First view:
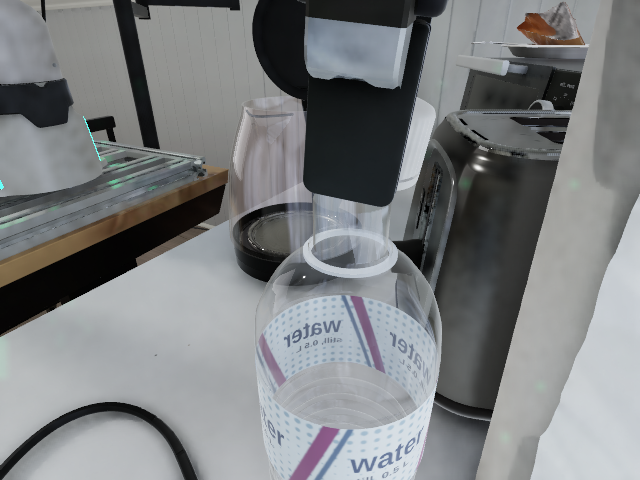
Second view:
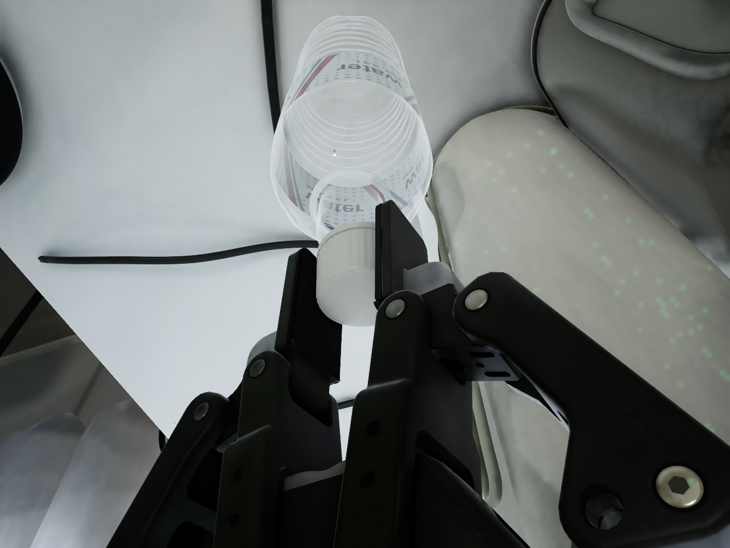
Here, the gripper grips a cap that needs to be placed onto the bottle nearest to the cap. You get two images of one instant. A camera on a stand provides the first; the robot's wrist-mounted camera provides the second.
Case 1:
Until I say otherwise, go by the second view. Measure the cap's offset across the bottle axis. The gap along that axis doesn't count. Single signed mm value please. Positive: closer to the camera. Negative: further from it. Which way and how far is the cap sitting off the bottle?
-2.4
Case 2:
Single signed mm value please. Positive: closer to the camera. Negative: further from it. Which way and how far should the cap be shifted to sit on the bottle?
2.4
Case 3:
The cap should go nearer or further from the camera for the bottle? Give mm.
Nearer, 2.4 mm.
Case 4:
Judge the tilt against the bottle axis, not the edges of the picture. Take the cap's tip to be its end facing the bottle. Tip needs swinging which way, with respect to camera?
Away from the camera.
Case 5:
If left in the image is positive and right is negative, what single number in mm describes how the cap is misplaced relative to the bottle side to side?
-3.4 mm
